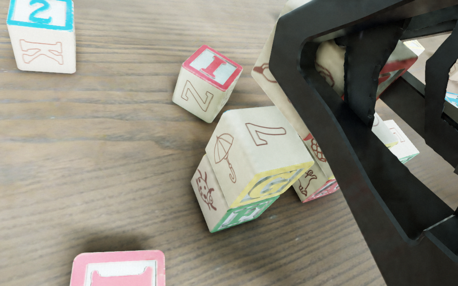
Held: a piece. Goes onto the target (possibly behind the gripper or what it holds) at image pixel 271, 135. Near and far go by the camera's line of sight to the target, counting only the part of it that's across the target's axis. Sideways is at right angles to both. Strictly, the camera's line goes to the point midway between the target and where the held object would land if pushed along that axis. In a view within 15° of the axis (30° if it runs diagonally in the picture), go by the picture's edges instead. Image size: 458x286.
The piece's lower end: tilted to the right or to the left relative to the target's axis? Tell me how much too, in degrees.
Right, 1°
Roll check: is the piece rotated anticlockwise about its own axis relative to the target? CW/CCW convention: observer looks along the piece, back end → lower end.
Yes
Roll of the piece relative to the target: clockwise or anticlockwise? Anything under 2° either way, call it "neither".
Anticlockwise
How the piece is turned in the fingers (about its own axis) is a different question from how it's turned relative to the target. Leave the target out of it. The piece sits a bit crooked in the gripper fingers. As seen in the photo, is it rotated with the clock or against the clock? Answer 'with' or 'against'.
against
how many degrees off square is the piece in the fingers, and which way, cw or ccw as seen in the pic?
8° ccw
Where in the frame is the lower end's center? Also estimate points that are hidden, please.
[303, 99]
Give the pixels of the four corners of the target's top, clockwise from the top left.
[225, 109], [281, 104], [316, 161], [257, 175]
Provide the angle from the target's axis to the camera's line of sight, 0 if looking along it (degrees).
47°
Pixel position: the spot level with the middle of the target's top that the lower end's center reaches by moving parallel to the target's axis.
[275, 135]
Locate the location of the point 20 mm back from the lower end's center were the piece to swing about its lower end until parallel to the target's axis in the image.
[337, 54]
